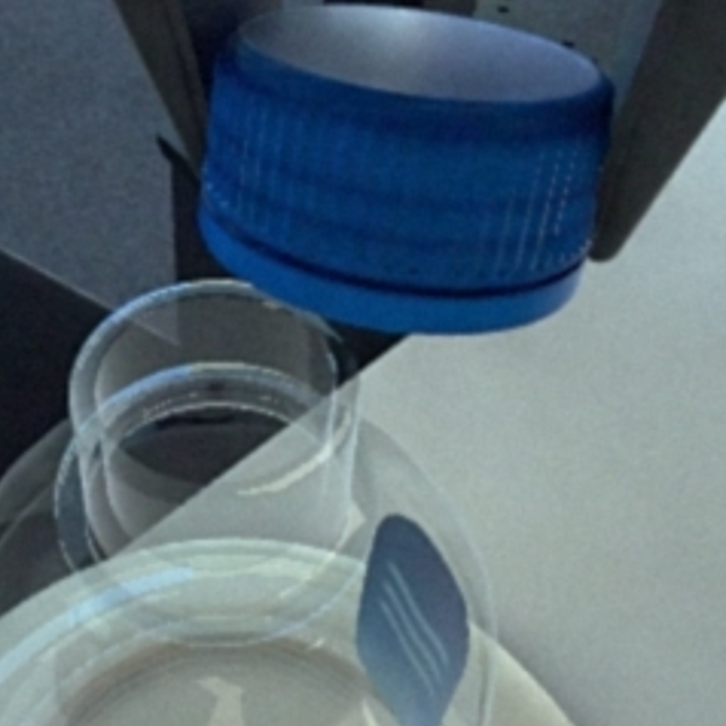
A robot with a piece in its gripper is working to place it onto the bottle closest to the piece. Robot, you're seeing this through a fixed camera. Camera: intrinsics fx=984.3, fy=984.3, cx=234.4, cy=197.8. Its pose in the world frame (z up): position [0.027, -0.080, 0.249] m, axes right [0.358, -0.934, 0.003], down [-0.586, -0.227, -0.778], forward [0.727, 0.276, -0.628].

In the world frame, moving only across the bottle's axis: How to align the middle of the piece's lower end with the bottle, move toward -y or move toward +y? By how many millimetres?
+y, 12.4 mm

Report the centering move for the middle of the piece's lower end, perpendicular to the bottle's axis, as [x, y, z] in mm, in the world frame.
[-8.4, 12.4, 0.0]

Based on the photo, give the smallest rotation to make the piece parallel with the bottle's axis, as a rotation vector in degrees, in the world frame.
[1, -16, 0]

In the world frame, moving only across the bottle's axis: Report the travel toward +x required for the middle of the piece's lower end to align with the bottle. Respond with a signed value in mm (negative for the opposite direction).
-8.4

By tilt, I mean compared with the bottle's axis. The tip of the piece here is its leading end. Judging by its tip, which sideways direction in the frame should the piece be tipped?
Right

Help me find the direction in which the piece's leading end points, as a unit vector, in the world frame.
[-0.28, -0.01, -0.96]

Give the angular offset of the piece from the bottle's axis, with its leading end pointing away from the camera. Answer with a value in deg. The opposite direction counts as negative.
-16

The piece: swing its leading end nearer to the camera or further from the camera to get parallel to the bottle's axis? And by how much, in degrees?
Further, 16°

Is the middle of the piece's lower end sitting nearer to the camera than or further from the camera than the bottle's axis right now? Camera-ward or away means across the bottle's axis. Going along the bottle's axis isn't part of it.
Further

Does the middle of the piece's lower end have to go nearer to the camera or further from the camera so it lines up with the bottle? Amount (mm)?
Nearer, 4.8 mm

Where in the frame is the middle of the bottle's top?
(215, 379)

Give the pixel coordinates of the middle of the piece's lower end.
(386, 237)

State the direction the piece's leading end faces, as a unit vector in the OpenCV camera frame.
[-0.09, 0.91, 0.40]

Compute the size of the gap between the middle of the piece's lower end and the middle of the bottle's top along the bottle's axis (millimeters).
14.4 mm

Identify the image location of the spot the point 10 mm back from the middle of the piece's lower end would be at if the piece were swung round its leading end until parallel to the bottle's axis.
(398, 141)

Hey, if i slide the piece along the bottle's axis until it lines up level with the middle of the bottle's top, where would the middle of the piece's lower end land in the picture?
(370, 351)

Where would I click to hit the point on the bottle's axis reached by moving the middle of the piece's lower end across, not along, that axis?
(214, 263)

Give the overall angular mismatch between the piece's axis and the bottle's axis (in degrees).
16°
